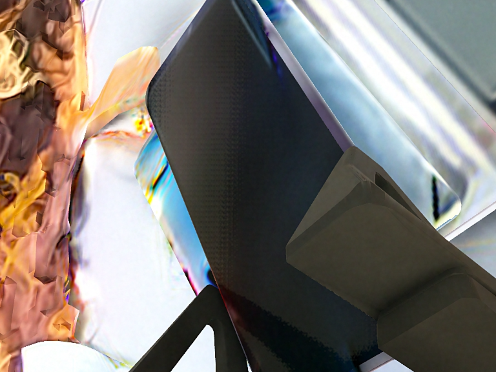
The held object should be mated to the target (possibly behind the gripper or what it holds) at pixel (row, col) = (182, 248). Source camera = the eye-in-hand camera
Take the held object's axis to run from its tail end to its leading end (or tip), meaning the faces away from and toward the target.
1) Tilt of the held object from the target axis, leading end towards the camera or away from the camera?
towards

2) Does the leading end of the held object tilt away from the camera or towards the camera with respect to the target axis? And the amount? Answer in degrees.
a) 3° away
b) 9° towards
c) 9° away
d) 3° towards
d

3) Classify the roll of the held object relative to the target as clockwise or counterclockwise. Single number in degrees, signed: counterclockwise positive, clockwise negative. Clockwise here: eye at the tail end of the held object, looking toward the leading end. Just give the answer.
-1

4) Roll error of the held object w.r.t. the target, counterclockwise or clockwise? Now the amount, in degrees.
clockwise, 1°

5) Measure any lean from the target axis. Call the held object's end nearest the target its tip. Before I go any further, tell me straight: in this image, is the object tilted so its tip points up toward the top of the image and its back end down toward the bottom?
No

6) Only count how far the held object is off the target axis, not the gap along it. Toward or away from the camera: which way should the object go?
Away from the camera
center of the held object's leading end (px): (259, 170)
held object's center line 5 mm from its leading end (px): (251, 169)
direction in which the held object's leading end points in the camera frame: [0.69, 0.10, 0.71]
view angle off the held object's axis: 43°
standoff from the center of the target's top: 23.9 mm
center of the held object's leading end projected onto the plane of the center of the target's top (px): (292, 170)
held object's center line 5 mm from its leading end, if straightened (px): (251, 170)
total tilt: 8°
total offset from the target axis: 27.4 mm
